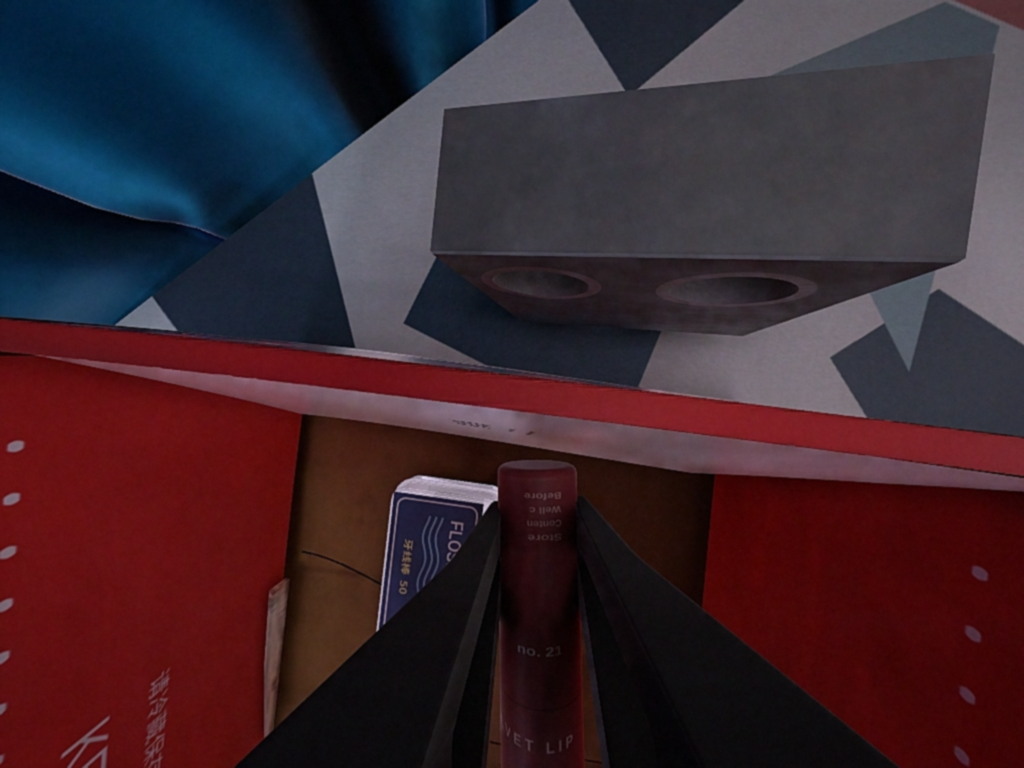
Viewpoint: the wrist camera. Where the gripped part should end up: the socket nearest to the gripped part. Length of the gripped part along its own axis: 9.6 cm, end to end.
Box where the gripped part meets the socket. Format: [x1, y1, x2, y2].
[250, 158, 860, 768]
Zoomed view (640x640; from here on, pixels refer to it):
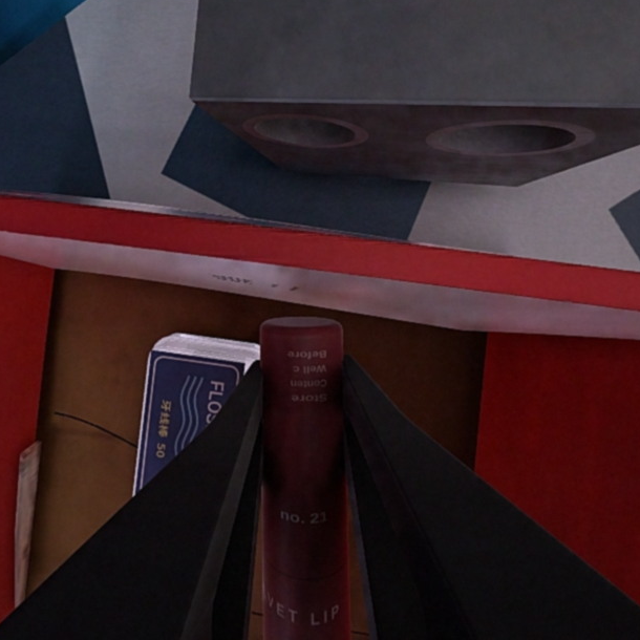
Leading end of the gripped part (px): (300, 321)
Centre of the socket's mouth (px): (304, 133)
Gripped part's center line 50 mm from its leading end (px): (304, 512)
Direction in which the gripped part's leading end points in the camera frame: [-0.01, -1.00, 0.07]
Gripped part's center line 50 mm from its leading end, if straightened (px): (281, 498)
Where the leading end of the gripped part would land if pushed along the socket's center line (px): (321, 134)

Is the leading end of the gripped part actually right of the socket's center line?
Yes

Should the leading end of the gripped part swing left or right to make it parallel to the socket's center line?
Right

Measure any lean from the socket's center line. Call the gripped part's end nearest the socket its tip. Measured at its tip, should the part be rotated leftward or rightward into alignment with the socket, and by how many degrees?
Rightward, 7°

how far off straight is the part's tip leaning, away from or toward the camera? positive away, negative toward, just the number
+5°
